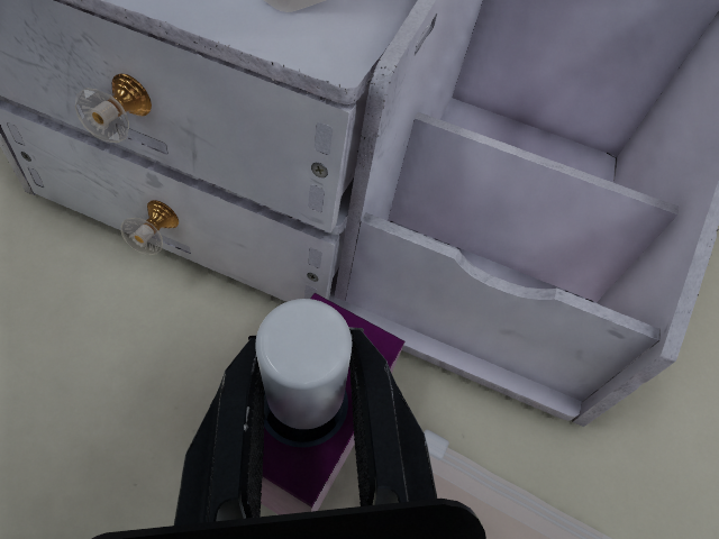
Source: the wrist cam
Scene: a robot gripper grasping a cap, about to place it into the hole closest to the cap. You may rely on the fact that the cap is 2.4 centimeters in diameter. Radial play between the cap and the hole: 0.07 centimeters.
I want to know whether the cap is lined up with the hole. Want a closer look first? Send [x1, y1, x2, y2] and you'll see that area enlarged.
[190, 250, 410, 470]
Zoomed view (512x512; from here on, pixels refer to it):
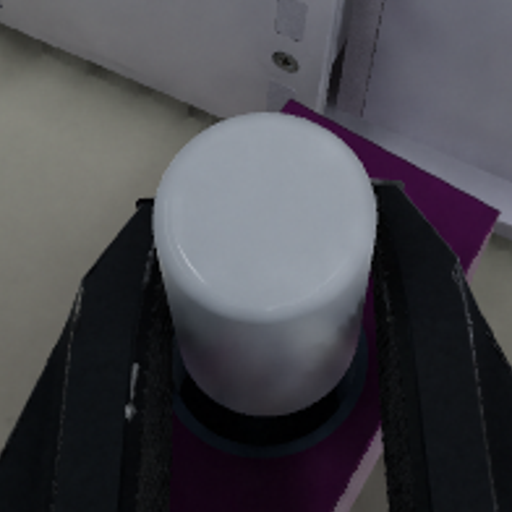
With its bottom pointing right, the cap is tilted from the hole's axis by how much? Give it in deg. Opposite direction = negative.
2
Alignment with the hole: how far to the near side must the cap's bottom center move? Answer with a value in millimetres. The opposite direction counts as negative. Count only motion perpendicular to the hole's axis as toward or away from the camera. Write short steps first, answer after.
Bottom at x=269, y=324, hole at x=264, y=353
Gap along the axis ≈ 7.5 mm
Pushed straight in, it lands at x=266, y=346
Its miss has a component of 7.2 px to the far side
Scale that way ≈ 6.98 px/mm
Offset = 7.2 / 6.98 = 1.0 mm
So: 1.0
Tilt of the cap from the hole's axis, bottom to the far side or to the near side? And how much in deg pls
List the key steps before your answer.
If it were straight, the cap would be seen about 23° from end-on
It's seen about 16° from end-on
Its tail end leans 23 - 16 = 7° to the near side, so its bottom points to the far side
So: Far side, 7°
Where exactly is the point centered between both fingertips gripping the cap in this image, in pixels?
x=267, y=199
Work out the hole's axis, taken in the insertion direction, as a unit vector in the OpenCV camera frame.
[-0.13, 0.59, 0.80]
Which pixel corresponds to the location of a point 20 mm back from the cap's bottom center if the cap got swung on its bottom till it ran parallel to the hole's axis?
x=276, y=257
